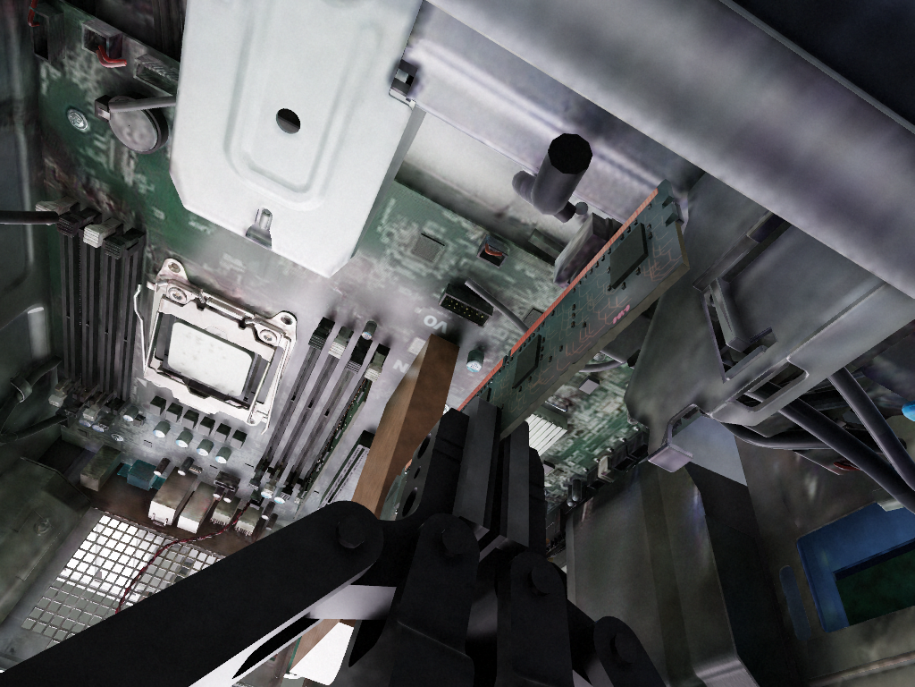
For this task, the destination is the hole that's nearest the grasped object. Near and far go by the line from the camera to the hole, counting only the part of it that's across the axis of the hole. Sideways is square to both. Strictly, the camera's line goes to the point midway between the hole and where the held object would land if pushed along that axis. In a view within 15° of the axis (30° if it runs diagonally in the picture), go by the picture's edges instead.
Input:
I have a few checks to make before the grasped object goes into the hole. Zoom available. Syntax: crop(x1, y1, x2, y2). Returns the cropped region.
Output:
crop(260, 260, 620, 620)
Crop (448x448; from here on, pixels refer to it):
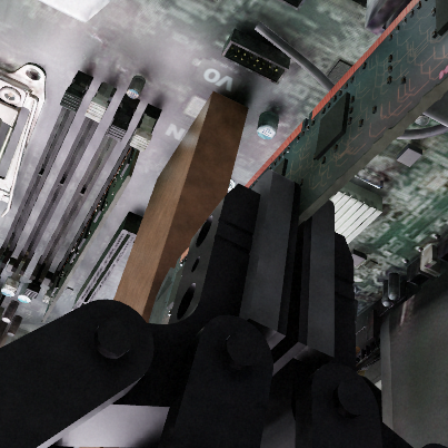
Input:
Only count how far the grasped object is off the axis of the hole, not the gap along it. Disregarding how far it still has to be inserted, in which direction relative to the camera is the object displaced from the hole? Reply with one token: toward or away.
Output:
away
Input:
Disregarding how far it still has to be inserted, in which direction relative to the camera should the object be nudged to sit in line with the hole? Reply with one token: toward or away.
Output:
toward
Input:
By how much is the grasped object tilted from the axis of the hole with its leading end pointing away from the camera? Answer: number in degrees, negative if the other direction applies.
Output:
1
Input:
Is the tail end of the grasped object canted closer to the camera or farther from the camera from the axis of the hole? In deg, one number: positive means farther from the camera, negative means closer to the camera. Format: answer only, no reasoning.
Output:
-1
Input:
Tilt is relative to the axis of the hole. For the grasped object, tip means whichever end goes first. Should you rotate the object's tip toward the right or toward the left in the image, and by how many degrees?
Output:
Toward the right, 2°
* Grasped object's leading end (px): [165, 307]
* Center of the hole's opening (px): [157, 326]
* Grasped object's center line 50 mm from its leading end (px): [250, 220]
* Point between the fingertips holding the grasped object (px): [273, 235]
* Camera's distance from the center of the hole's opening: 20.1 cm
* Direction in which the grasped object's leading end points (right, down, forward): [-0.46, 0.59, 0.66]
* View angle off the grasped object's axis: 32°
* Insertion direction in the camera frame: [-0.44, 0.63, 0.64]
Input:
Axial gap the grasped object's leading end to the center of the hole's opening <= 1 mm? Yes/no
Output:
No
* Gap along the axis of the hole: 6.4 mm
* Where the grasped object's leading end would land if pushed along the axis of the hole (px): [157, 317]
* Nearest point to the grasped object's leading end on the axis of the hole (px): [166, 316]
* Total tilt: 3°
